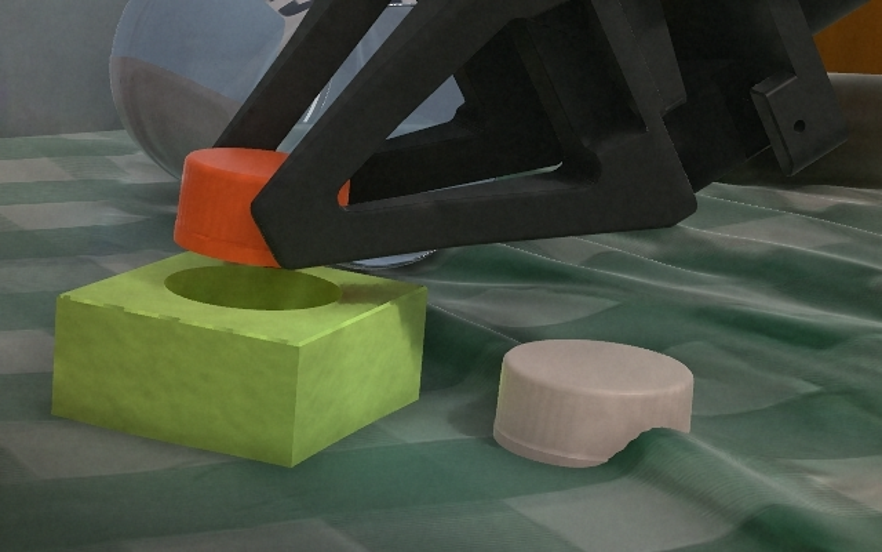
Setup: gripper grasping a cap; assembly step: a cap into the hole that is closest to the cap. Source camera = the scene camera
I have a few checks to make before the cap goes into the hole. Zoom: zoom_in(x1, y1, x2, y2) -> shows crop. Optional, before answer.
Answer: zoom_in(100, 70, 440, 410)
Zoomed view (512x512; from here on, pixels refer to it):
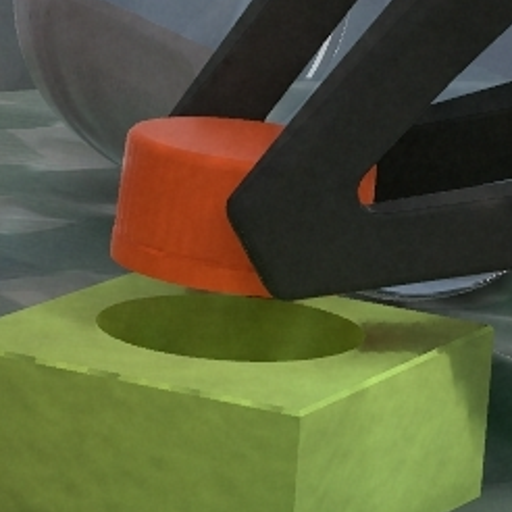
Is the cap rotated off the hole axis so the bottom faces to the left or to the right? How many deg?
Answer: 3 degrees left
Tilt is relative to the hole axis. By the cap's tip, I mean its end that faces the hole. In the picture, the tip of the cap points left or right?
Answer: left
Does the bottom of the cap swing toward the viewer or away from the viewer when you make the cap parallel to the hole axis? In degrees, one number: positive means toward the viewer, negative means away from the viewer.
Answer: -1
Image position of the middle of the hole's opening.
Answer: (231, 326)
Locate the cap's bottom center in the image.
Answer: (238, 265)
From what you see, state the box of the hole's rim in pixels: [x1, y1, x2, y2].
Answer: [95, 294, 364, 361]
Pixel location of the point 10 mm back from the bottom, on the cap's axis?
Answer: (247, 190)
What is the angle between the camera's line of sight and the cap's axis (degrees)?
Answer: 78
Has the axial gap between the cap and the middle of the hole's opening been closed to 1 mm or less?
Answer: No
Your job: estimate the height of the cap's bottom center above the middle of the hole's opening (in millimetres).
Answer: 8
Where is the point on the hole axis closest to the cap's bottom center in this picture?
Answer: (235, 265)
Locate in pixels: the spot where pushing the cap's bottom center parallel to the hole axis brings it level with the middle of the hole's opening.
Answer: (234, 327)
